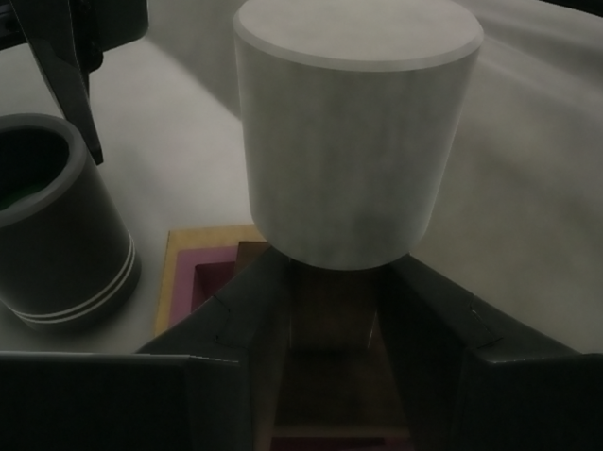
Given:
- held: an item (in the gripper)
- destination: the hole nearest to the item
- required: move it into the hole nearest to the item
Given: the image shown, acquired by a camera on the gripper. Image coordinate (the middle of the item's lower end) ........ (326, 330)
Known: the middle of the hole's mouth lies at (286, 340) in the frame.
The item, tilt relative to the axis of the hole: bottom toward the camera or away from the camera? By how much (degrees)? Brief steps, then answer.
Bottom at (326, 330)
50 mm back along its center line: (337, 214)
If it were straight, that would be at (338, 234)
The difference has a component of 21.1 px away from the camera
At about 3.5 px/mm, that's 21.1 / 3.5 = 6.0 mm
Its tail end leans asin(6.0 / 50) = 7° that way, so its bottom points toward the camera
Answer: Toward, 7 degrees

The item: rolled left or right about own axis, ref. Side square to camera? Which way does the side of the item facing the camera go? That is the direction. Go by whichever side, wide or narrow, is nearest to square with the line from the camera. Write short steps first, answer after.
Across its bottom, its midline runs from (229, 329) to (422, 330)
Square to the camera, that would run from (231, 318) to (424, 342)
So it's rolled about 8° right
Answer: Right

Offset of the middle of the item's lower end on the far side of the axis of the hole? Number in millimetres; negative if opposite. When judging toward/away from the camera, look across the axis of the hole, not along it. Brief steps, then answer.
Bottom at (326, 330), hole at (286, 340)
Gap along the axis ≈ 5.8 mm
Pushed straight in, it lands at (325, 337)
Its miss has a component of 5.0 px away from the camera
Scale that way ≈ 3.1 px/mm
Offset = 5.0 / 3.1 = 1.6 mm
Answer: 1.6

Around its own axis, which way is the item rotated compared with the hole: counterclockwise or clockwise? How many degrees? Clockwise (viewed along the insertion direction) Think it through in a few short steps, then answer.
Across its bottom, its midline runs from (229, 329) to (422, 330)
Matched to the hole, that would run from (228, 338) to (419, 321)
So it's rolled about 6° clockwise
Answer: Clockwise, 6 degrees

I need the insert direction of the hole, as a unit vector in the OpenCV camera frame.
[-0.01, 0.69, 0.72]
